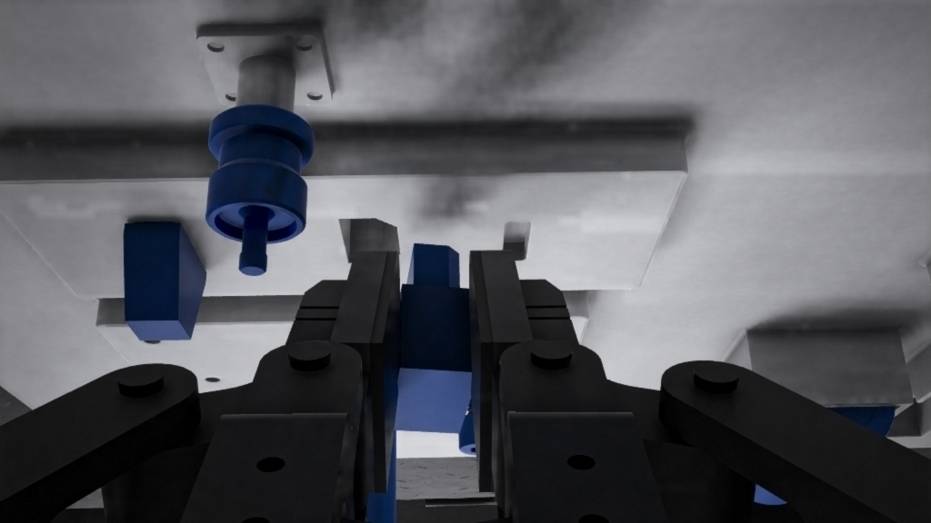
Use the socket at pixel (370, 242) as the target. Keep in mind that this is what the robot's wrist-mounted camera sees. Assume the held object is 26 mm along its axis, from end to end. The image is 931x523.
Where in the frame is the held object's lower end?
(431, 272)
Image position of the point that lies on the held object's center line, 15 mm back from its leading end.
(431, 345)
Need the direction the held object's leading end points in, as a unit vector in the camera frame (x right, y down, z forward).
[-0.02, -0.81, 0.59]
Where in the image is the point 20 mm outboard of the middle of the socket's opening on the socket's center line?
(368, 344)
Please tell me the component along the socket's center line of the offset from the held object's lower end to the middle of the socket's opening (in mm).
8.9
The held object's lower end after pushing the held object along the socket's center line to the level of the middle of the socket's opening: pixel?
(431, 227)
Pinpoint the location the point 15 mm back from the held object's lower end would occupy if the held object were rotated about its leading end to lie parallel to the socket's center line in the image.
(432, 353)
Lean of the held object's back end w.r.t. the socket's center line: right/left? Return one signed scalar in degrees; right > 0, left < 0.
-1
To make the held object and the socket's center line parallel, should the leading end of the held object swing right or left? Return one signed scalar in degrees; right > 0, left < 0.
-1
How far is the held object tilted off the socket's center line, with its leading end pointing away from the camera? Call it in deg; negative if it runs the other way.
11
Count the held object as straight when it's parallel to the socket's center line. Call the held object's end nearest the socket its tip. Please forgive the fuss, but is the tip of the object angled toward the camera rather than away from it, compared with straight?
No
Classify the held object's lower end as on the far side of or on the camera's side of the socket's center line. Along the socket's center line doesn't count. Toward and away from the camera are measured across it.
camera's side
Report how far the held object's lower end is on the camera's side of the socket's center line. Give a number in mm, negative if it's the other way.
6.2
